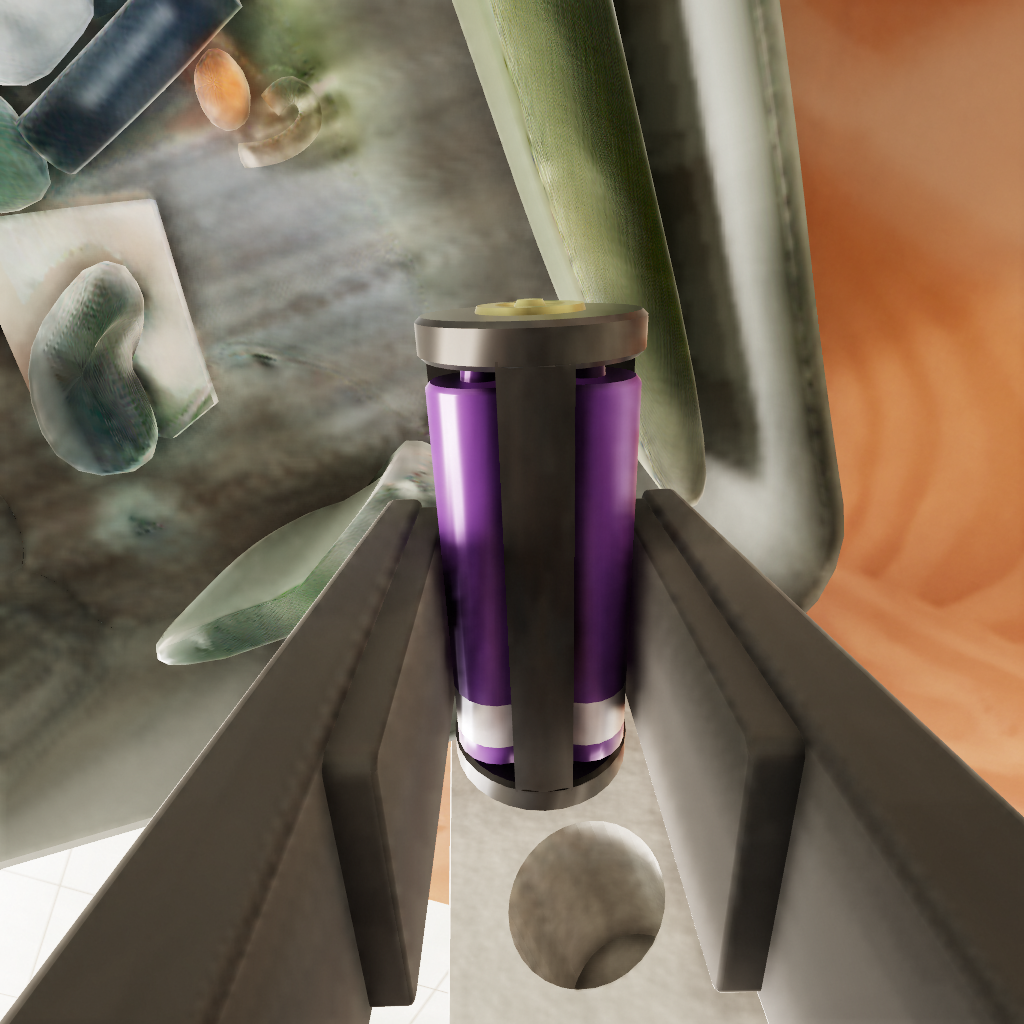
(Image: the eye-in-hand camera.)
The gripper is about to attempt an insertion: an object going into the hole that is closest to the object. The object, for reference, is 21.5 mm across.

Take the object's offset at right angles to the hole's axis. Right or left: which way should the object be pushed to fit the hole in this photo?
It should be pushed to the left.
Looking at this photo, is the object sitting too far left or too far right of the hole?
It's sitting too far right.
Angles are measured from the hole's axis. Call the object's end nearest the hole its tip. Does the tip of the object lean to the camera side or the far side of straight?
It leans to the far side, by 6°.
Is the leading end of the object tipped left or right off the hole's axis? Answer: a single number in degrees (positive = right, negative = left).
-17
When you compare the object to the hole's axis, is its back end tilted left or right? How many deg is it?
17 degrees right
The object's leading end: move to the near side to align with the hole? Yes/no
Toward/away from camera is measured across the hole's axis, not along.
No
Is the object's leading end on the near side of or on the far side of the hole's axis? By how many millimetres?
1.6 mm to the near side
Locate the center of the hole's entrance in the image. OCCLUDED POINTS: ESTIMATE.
(584, 894)
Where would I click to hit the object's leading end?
(540, 740)
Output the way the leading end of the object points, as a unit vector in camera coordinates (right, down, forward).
[0.04, 0.92, 0.40]
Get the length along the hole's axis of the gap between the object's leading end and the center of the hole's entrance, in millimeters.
31.5
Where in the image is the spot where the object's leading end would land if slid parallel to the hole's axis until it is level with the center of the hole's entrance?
(607, 892)
